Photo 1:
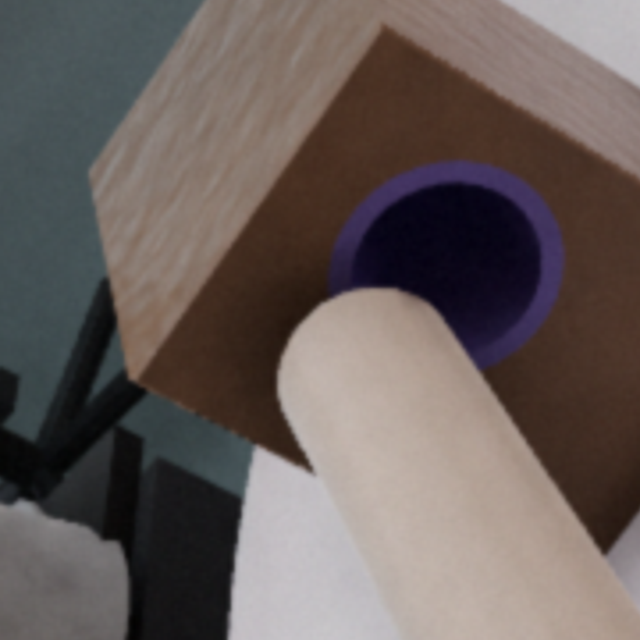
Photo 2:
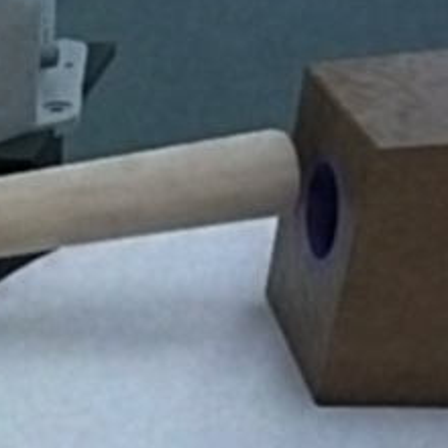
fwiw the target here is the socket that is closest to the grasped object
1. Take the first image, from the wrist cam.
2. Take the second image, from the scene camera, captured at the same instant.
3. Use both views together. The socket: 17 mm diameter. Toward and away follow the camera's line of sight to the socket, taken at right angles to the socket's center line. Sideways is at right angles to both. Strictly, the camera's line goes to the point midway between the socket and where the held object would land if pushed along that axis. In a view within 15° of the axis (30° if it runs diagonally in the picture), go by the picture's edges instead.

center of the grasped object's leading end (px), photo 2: x=289, y=171
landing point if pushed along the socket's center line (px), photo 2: x=309, y=169

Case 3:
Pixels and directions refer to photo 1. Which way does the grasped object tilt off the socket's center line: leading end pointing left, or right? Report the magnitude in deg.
left, 5°

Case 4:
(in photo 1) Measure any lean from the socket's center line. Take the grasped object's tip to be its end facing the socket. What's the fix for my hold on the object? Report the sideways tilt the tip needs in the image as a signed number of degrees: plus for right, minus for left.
5°
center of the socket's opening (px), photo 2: x=321, y=211
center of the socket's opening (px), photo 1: x=447, y=271
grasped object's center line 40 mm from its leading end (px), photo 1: x=521, y=634
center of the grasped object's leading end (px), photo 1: x=359, y=358
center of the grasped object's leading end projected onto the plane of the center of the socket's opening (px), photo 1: x=353, y=342
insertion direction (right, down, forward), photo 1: [-0.18, -0.36, 0.92]

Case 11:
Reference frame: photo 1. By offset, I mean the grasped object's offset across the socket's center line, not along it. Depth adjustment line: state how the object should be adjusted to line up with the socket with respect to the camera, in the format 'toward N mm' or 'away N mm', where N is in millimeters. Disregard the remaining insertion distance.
toward 2.6 mm
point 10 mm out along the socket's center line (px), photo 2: x=253, y=214
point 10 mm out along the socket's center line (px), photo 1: x=473, y=324
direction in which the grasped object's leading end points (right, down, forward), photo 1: [-0.29, -0.38, 0.88]

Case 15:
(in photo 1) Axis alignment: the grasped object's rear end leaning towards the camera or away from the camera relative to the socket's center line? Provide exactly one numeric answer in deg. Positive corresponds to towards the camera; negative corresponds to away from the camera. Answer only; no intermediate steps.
-4

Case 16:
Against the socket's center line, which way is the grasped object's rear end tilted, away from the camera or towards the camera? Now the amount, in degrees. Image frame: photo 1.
away, 4°
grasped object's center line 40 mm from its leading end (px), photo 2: x=47, y=209
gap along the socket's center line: 3.0 mm

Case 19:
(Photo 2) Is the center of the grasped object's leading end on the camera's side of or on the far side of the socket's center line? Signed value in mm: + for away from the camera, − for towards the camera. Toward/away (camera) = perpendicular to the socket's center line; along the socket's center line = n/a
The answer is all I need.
7.2

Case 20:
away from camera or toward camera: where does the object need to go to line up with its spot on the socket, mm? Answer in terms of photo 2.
toward camera, 7.2 mm
